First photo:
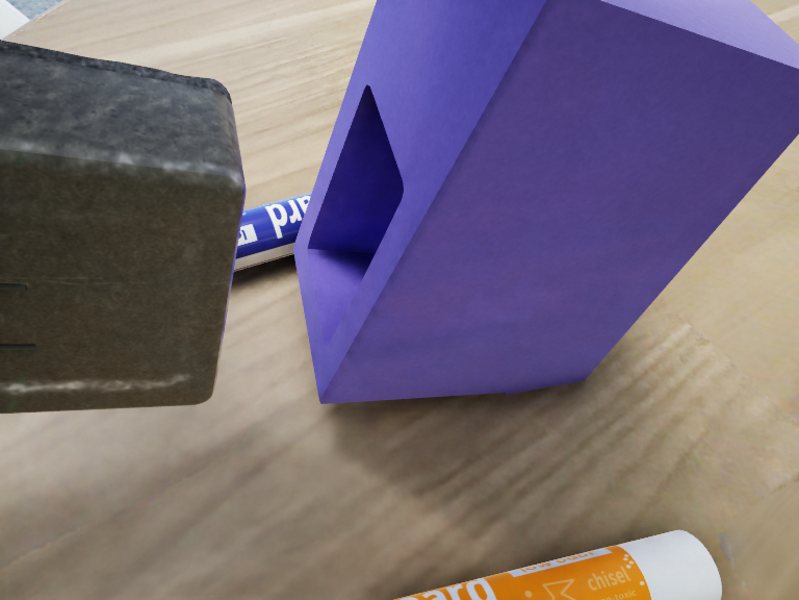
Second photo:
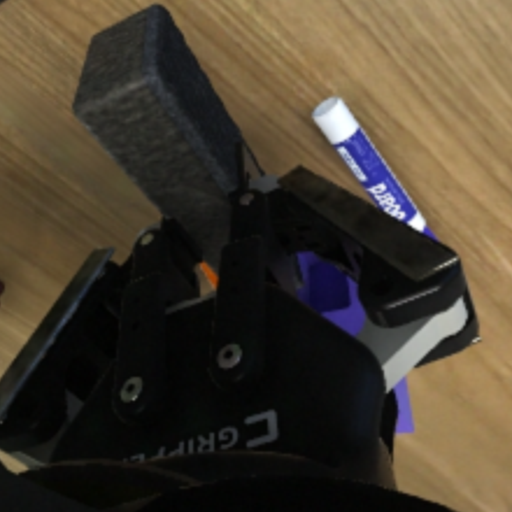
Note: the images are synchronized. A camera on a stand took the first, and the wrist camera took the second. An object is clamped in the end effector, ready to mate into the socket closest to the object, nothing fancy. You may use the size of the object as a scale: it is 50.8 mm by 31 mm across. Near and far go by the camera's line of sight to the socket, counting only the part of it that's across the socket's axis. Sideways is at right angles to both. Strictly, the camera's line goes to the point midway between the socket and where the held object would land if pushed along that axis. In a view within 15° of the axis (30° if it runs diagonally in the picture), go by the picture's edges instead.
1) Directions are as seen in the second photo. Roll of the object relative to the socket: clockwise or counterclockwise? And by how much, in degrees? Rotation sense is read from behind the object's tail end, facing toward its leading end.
9.9 degrees counterclockwise
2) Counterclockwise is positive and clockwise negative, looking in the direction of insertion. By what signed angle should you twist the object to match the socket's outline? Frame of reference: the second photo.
-9.9°
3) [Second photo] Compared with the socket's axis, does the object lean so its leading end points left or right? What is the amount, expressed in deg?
1.3 degrees left
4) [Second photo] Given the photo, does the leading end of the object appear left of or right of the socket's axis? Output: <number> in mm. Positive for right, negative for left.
-16.4
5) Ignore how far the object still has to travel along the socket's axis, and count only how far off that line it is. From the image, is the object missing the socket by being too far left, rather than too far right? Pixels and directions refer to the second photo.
Yes
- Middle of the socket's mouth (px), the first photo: (344, 226)
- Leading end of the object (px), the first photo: (223, 253)
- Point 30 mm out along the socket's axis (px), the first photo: (201, 214)
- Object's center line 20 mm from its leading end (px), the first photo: (94, 245)
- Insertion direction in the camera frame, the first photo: [0.90, 0.02, 0.43]
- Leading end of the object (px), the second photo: (267, 255)
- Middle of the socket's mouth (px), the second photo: (315, 266)
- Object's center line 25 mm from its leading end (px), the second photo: (246, 226)
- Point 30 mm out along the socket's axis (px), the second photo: (294, 235)
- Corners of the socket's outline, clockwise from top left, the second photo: (285, 232), (340, 219), (351, 307), (287, 319)
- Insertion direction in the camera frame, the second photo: [0.43, 0.64, 0.64]
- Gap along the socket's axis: 27.6 mm
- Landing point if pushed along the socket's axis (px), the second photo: (288, 283)
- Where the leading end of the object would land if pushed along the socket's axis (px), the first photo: (368, 261)
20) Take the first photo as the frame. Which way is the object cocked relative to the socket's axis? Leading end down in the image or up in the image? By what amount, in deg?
0.4 degrees down
